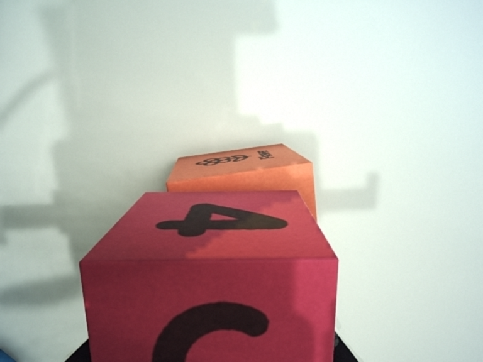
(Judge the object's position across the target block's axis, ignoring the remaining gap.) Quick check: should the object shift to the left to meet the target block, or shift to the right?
It should shift to the right.

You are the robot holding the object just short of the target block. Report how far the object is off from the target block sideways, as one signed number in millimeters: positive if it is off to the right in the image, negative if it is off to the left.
-10.1 mm

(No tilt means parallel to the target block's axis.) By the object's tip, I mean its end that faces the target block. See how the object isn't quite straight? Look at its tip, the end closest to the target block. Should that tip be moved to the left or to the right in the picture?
Left

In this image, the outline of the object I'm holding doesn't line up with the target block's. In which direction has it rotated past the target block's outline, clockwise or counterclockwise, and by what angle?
Clockwise, 6°.

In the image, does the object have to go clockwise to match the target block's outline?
No.

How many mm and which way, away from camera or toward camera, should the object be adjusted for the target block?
4.0 mm toward the camera.

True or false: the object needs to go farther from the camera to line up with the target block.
False
